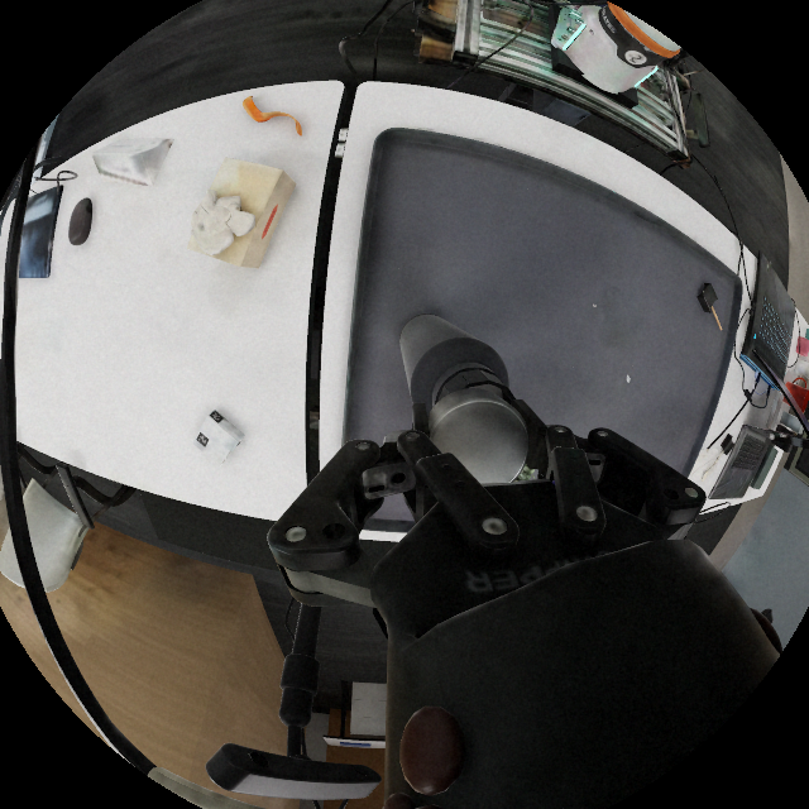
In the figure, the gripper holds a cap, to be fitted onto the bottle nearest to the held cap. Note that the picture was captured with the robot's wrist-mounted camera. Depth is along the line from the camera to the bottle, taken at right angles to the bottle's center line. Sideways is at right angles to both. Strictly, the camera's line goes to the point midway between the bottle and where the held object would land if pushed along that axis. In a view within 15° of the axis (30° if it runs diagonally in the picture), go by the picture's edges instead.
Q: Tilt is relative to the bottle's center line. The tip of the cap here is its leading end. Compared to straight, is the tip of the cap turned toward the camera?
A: No
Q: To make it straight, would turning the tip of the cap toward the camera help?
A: Yes
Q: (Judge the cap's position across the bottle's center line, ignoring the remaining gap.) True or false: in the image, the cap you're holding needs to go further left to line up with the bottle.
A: False
